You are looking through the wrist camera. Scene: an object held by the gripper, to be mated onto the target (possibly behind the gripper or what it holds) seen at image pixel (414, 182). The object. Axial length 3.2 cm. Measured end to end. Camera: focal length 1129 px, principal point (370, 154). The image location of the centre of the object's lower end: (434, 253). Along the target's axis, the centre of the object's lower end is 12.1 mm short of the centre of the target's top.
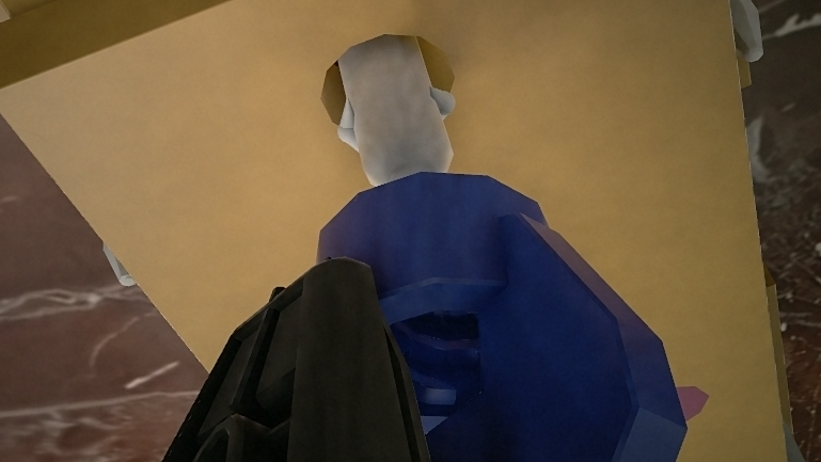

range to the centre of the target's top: 11.2 cm
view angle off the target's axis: 46°

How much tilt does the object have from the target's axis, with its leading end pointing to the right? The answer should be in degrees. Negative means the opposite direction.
+7
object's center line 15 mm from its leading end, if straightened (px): (472, 393)
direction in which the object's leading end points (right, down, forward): [-0.04, -0.68, 0.73]
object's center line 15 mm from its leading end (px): (450, 393)

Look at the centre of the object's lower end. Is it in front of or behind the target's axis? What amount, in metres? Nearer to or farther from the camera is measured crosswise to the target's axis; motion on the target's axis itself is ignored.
in front, 0.003 m

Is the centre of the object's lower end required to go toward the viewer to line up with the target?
no

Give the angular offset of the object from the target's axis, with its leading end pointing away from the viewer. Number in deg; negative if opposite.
+2

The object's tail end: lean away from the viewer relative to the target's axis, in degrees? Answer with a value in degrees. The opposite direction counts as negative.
-2
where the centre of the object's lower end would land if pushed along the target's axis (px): (408, 161)
